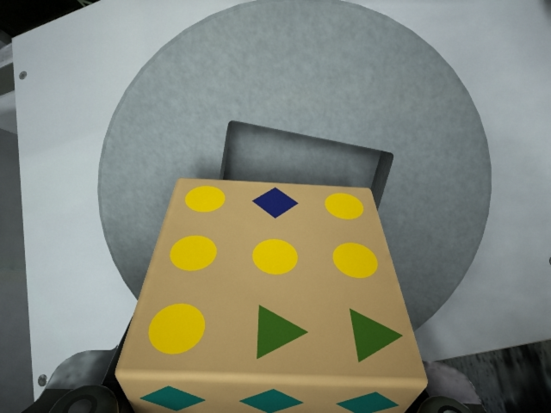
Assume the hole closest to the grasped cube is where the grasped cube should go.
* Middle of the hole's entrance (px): (294, 215)
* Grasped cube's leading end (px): (269, 245)
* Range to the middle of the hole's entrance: 13.9 cm
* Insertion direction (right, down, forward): [-0.01, -0.31, 0.95]
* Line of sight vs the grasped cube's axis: 48.5°
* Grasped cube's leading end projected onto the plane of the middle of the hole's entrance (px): (270, 230)
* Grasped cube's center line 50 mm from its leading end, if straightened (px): (268, 339)
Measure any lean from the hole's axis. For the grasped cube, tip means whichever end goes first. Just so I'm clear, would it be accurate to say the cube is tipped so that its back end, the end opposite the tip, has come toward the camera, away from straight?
No
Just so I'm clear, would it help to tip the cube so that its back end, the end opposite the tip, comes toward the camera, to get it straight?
Yes
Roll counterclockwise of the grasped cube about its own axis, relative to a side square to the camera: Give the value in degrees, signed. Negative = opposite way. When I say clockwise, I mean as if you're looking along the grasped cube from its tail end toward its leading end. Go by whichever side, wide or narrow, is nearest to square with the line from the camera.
-2.6
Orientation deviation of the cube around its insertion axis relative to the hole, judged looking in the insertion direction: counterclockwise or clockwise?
counterclockwise
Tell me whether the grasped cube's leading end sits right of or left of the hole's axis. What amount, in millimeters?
Left, 9.9 mm
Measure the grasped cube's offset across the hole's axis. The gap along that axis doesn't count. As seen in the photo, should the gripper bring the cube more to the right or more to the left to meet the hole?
It should bring it more to the right.
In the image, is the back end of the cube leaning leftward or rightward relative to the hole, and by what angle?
Leftward, 2.2°
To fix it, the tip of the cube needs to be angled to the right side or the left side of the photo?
It needs to be angled to the left side.
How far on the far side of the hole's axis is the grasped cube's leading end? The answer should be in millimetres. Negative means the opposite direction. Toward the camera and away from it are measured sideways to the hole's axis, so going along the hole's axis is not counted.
+5.2
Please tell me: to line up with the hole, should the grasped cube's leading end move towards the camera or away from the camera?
Towards
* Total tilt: 24.3°
